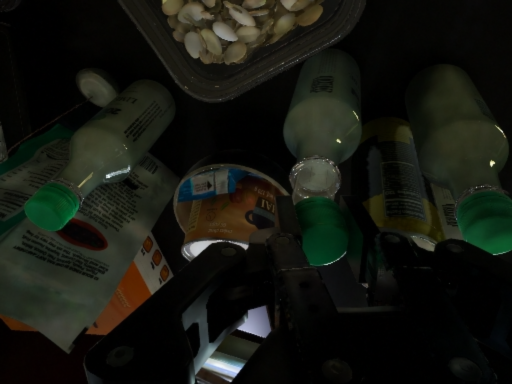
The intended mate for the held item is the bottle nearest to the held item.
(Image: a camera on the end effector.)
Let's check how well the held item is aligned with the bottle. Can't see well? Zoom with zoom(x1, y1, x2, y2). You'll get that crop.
zoom(270, 150, 380, 260)
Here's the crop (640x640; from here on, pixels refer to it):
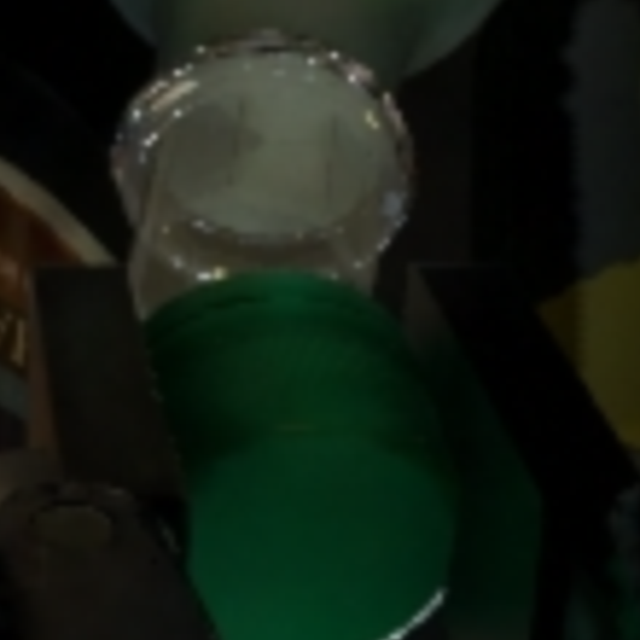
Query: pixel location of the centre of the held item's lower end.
(258, 399)
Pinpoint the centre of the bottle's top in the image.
(246, 287)
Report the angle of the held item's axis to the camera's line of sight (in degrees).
39°
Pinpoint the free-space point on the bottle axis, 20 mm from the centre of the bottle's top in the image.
(223, 448)
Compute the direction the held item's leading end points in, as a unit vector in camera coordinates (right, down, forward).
[-0.03, -0.56, 0.83]
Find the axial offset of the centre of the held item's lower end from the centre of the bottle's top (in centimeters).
1.41 cm
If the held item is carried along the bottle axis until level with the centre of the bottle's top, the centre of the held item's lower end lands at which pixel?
(272, 288)
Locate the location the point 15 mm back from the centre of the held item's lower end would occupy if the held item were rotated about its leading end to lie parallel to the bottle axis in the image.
(241, 533)
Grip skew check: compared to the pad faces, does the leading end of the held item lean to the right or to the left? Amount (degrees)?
0°
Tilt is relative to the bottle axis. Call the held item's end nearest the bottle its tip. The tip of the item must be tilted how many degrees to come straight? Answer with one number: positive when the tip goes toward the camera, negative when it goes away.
+4°
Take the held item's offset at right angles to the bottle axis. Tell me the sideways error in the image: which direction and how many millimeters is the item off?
Right, 2.2 mm
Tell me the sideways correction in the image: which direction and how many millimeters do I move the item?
Left, 2.2 mm
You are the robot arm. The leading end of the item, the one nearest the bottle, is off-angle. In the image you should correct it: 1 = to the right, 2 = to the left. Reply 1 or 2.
1
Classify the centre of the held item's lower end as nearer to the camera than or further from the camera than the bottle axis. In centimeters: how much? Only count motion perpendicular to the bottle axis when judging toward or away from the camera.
nearer, 0.02 cm
